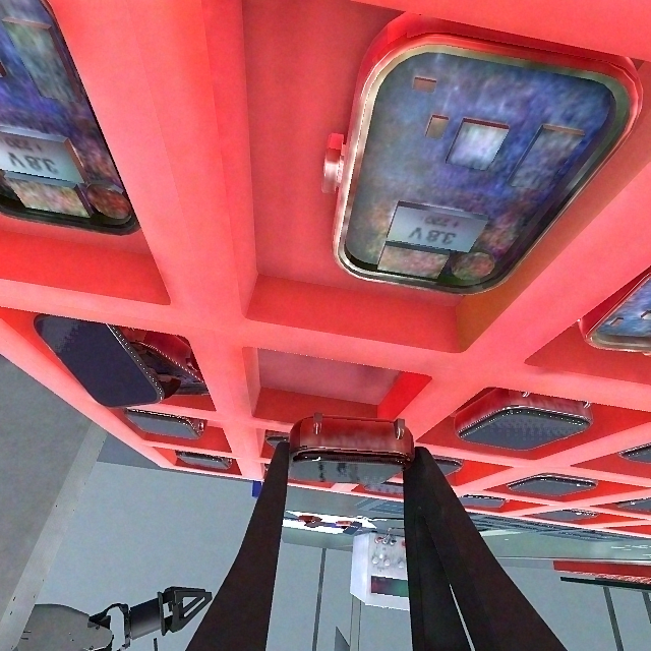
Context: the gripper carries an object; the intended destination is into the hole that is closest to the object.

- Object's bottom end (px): [343, 431]
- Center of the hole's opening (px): [324, 402]
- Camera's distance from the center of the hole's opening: 13.5 cm
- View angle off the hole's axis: 69.9°
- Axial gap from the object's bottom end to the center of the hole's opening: 11 mm
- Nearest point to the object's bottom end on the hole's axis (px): [320, 433]
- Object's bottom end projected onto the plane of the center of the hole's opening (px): [346, 398]

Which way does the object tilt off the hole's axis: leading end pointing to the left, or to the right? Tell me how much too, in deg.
Left, 5.0°

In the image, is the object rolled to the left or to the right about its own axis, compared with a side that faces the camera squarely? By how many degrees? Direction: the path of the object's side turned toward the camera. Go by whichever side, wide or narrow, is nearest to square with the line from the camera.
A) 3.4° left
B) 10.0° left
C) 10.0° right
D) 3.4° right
C

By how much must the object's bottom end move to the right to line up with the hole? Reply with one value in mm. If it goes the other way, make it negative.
-7

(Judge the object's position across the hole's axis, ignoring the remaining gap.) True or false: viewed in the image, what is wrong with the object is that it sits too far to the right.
True

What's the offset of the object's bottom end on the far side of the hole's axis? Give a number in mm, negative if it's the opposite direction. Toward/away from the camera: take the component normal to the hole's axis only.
-6

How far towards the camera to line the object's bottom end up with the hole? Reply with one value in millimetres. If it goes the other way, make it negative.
-6

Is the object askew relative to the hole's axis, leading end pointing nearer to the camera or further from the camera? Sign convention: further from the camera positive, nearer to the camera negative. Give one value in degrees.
0.8
